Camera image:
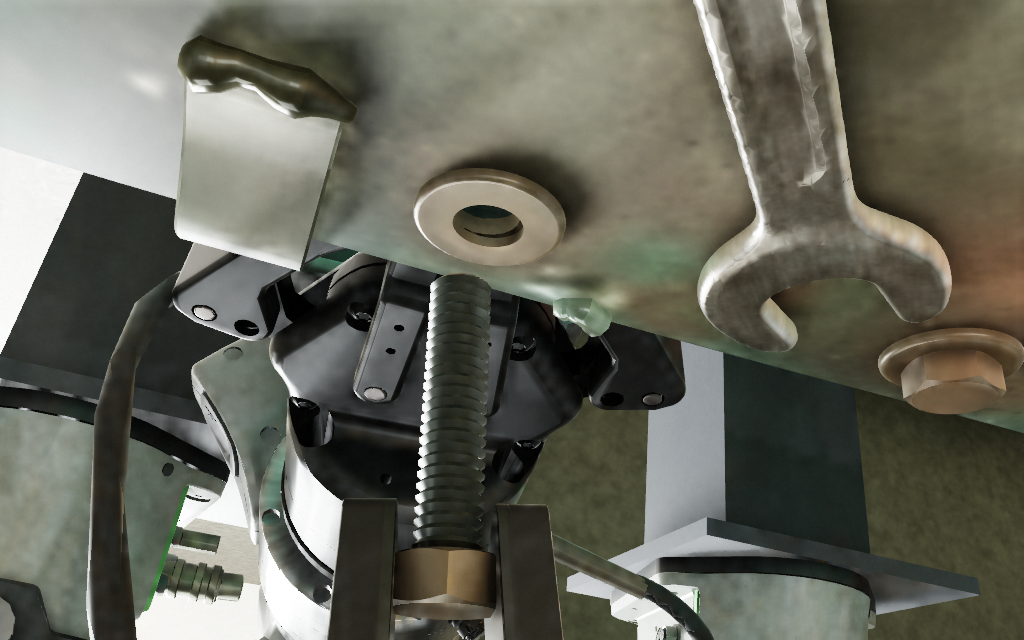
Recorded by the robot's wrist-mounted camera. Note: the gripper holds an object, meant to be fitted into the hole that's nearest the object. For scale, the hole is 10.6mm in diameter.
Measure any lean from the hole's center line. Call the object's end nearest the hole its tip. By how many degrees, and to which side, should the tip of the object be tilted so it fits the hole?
6° to the right
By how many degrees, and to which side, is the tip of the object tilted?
6° to the left
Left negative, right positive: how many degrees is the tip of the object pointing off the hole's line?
-6°
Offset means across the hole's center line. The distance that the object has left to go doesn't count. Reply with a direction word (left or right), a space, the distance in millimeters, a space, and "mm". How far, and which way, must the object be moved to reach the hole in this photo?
right 2.6 mm
